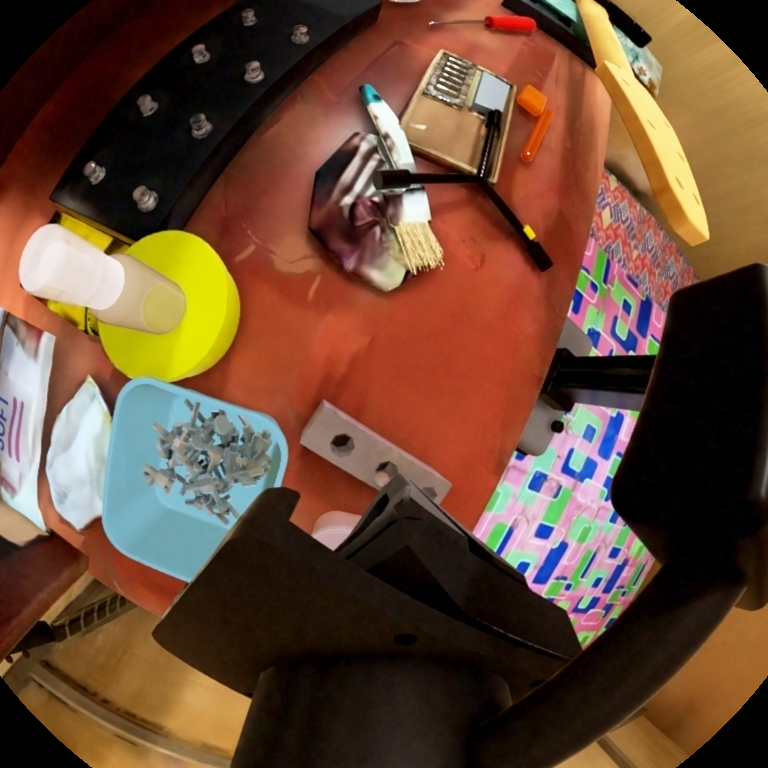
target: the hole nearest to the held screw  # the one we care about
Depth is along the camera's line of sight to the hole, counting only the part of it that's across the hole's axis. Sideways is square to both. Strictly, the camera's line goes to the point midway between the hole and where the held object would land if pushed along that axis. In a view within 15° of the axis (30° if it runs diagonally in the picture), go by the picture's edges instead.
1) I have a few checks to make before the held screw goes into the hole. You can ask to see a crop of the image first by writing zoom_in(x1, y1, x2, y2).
zoom_in(330, 430, 430, 530)
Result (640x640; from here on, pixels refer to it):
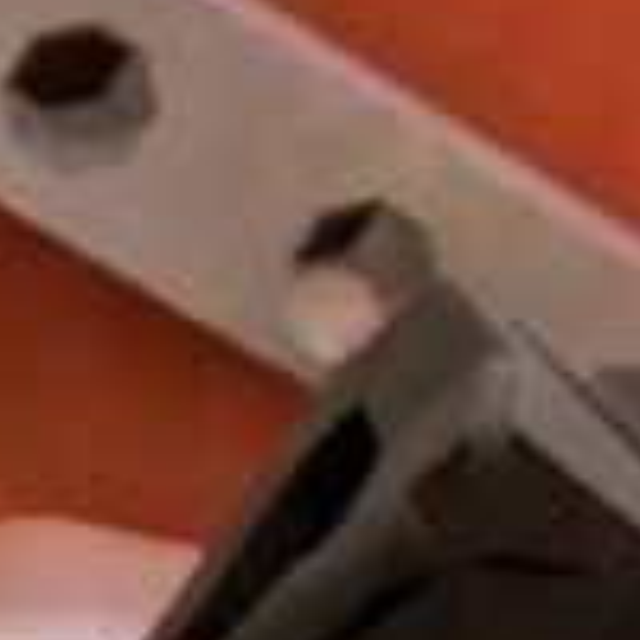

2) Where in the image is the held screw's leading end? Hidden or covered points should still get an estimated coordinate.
(328, 310)

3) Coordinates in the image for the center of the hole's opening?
(363, 271)

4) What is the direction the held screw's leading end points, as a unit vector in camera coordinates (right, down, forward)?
[-0.22, 0.08, 0.97]

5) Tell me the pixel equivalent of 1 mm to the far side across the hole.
10.1

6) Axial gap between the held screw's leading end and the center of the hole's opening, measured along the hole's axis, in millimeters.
15 mm

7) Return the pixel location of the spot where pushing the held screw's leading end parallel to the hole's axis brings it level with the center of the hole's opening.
(297, 259)

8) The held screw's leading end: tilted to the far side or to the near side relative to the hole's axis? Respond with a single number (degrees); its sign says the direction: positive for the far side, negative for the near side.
6

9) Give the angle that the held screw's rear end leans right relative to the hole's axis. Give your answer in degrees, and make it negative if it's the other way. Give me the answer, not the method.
5

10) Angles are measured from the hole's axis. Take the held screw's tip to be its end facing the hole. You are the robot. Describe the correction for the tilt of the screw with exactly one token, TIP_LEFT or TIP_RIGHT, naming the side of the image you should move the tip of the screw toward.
TIP_RIGHT

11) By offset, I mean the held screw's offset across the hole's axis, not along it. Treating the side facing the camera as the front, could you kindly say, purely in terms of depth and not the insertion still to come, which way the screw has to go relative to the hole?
Toward the back

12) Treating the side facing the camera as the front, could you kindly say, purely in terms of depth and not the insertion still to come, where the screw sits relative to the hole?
In front of it
